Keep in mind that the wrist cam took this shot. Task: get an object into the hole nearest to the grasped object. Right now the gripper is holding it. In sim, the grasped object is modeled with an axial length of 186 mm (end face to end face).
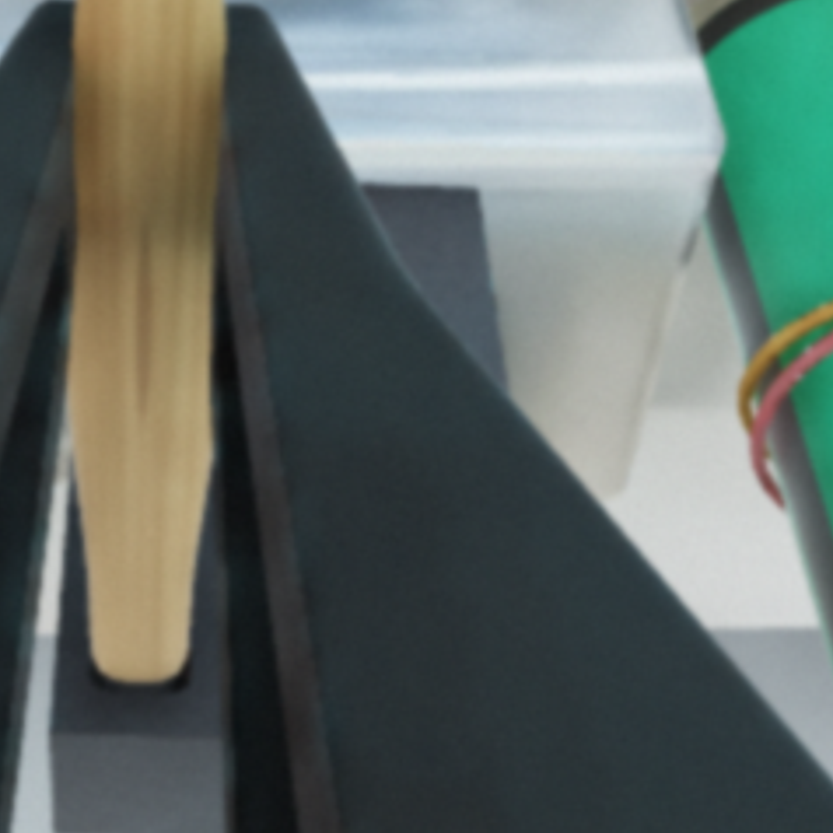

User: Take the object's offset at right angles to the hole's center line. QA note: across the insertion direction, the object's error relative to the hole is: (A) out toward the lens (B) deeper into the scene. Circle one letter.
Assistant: A
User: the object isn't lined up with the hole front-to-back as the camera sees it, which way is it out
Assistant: forward, toward the camera
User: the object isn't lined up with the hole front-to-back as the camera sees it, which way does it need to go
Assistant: back, away from the camera
